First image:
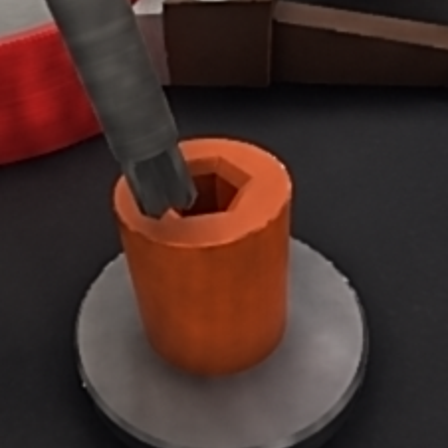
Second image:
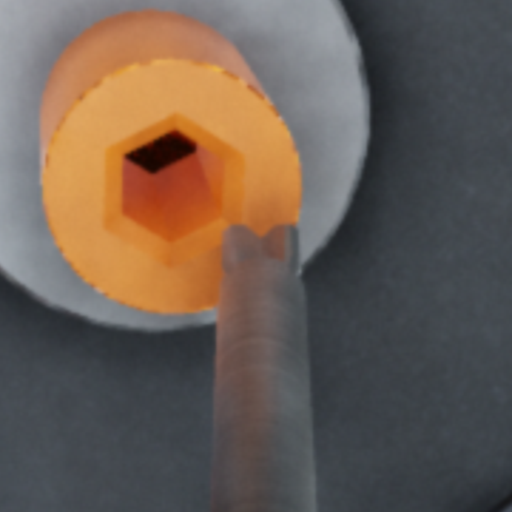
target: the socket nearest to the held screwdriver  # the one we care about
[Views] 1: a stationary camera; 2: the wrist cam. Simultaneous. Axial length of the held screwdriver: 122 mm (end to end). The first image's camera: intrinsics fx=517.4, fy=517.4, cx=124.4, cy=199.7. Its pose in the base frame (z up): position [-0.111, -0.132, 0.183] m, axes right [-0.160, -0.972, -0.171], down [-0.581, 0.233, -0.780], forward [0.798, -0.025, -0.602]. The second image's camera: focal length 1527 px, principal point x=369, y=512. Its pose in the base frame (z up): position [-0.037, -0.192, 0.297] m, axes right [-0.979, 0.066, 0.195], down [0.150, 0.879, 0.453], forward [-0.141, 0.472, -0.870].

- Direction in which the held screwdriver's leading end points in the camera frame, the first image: [0.36, 0.80, 0.47]
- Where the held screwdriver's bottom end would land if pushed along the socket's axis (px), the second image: x=256, y=237
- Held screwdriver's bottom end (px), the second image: x=261, y=248
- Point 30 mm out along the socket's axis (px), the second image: x=201, y=281
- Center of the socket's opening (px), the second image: x=174, y=192

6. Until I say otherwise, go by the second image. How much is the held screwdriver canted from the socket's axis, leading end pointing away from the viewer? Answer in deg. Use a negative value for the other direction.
-8

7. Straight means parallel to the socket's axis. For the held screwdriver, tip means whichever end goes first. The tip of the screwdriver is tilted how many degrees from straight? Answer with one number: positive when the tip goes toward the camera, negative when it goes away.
+8°
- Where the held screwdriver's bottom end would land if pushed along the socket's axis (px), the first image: x=173, y=226
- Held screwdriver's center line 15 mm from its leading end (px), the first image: x=132, y=110
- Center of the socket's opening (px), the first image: x=198, y=184
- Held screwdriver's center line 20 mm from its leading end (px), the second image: x=262, y=347
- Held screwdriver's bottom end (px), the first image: x=170, y=204

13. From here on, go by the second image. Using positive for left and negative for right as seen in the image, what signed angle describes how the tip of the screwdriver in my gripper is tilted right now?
-11°

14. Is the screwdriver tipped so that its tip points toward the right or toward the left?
Its tip points toward the right.

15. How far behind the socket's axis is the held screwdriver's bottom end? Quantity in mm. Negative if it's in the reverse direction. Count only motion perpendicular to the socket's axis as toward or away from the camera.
+8

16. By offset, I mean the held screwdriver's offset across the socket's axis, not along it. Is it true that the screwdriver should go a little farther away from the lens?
No
